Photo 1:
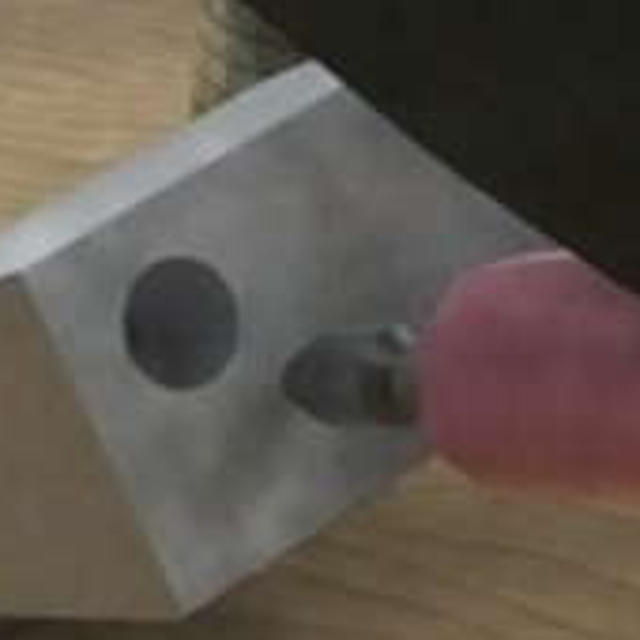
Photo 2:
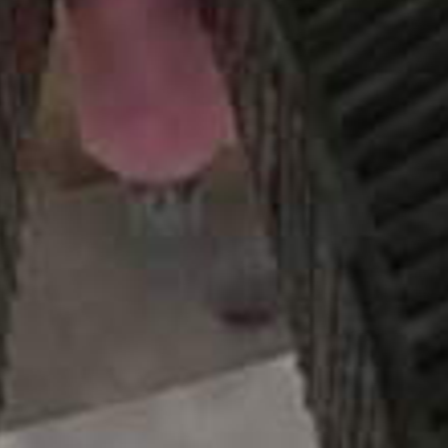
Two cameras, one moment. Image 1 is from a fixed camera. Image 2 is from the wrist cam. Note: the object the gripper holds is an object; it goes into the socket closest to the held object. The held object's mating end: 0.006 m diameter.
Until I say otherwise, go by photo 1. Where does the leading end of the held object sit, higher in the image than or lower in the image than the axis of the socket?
lower

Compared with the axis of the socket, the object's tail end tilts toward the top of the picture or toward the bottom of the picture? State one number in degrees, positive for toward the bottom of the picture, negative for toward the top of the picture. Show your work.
Leading end at [300, 379]
20 mm back along its center line: [533, 374]
If it were straight, that would be at [523, 341]
The difference has a component of 33.8 px toward the bottom of the picture
At about 18.97 px/mm, that's 33.8 / 18.97 = 1.8 mm
Its tail end leans asin(1.8 / 20) = 5° that way, so its leading end points toward the top of the picture
So: 5

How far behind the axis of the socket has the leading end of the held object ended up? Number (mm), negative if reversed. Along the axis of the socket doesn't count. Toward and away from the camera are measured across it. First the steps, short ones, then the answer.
Photo 1: leading end at [300, 379], socket at [181, 323]
Photo 2: leading end at [169, 243], socket at [247, 290]
Let g be the gap along the axis, d the offset away from photo 1's camera, and s the offset downward in photo 1
s ≈ 4.8 mm
In photo 1 it looks 6.4 mm out along the axis: 0.53 g + 0.85 d - 0.03 s = 6.4
In photo 2 it looks -7.1 mm across the axis (right is positive): -1.0 d - 0.02 s = -7.1
Solving: g = 1.1 mm, d = 7.0 mm
So: 7.0

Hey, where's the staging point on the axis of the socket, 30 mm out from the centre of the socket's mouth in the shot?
[520, 244]

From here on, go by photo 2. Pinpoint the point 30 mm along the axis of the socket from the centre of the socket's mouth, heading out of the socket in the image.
[247, 110]

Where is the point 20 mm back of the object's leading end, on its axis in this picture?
[155, 110]

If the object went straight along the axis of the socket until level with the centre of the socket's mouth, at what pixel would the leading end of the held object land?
[169, 248]

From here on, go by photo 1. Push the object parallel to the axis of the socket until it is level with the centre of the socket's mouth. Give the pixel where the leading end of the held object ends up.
[290, 380]

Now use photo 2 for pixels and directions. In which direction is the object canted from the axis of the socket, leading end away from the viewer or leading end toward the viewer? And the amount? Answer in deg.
toward, 5 degrees

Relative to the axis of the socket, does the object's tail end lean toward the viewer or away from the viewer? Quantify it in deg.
away, 5 degrees
